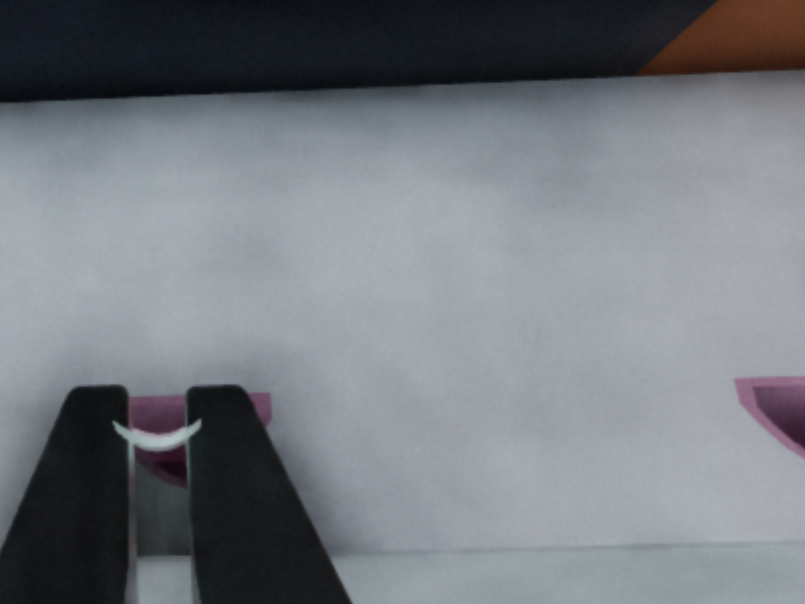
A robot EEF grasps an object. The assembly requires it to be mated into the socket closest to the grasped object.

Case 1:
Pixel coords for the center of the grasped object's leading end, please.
(160, 435)
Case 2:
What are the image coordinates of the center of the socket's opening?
(190, 441)
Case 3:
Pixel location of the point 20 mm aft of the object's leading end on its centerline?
(157, 438)
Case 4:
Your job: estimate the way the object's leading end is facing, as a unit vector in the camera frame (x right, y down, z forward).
[0.06, 0.10, 0.99]
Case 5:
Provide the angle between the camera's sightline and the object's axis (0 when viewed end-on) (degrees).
1°
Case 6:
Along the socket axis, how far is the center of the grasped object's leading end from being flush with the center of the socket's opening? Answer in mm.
1.1 mm
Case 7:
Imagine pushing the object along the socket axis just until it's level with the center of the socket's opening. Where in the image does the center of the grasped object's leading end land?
(160, 441)
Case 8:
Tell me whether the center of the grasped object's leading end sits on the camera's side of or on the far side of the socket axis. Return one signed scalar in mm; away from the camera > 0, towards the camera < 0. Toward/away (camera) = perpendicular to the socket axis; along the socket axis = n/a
0.1
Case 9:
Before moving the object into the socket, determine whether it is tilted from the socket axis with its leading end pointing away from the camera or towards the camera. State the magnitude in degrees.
Away, 25°
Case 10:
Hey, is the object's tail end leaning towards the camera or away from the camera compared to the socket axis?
Towards
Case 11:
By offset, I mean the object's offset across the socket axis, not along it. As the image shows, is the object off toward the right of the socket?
No
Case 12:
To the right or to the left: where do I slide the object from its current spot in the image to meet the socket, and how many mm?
To the right, 2.3 mm
